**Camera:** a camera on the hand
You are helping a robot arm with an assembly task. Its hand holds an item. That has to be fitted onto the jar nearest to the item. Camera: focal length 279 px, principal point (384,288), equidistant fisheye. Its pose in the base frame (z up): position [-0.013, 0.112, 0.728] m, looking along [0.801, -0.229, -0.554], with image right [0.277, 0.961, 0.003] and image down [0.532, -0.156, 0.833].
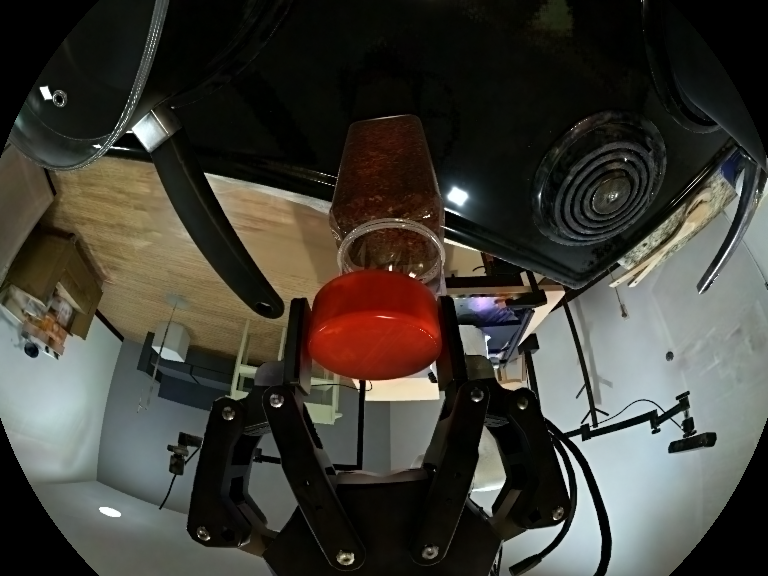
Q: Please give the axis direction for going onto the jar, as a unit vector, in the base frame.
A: [0.00, 0.00, -1.00]
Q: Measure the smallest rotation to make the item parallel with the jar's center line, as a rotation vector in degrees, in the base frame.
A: [3, 8, 0]
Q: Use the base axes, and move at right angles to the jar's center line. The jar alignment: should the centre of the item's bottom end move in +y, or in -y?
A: +y
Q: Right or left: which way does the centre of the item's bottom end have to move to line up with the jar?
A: Right
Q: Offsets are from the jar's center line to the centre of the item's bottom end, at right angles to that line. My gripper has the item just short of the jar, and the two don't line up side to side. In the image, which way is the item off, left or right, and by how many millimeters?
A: Left, 8.0 mm
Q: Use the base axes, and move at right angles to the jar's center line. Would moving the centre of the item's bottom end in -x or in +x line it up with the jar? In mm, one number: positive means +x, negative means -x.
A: +0.5
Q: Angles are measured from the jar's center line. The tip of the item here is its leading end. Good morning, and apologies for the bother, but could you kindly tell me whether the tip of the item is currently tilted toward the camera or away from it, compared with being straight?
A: Away
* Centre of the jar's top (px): (392,297)
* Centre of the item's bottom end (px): (374,313)
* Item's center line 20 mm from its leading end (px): (374,352)
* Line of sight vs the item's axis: 53°
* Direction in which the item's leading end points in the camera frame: [-0.02, -0.74, 0.67]
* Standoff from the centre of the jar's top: 7.1 mm
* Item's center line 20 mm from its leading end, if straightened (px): (373,355)
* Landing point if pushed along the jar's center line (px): (374,299)
